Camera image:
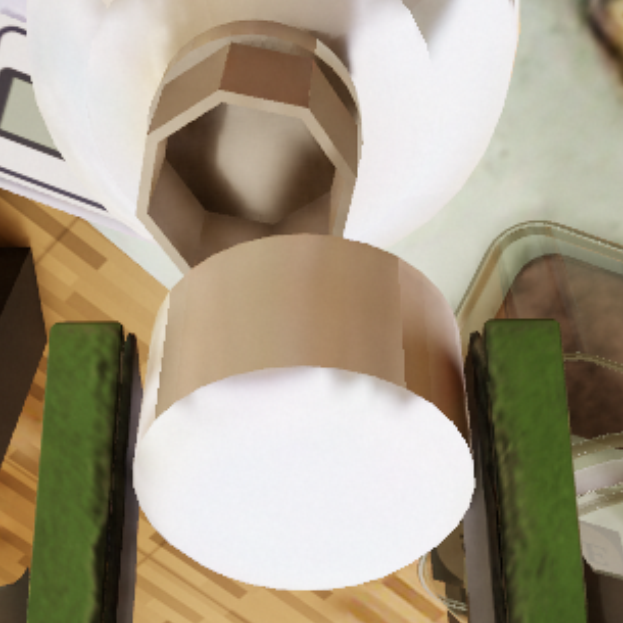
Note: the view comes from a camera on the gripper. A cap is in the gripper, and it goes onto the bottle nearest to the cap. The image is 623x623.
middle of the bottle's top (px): (245, 197)
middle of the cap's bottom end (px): (305, 353)
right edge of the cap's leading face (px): (458, 363)
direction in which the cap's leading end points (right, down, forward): [0.00, -0.71, 0.71]
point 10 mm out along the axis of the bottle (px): (239, 235)
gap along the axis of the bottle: 25.8 mm
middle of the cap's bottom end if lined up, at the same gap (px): (229, 305)
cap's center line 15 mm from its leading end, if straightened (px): (302, 436)
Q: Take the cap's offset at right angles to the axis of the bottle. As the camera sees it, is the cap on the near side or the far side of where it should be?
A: the far side
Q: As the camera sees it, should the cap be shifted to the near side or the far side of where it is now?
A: the near side
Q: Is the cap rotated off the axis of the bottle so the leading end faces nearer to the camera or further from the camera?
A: nearer
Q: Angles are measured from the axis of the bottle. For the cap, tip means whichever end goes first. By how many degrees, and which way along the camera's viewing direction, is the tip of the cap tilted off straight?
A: 12° toward the camera
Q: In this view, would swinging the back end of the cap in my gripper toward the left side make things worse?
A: No
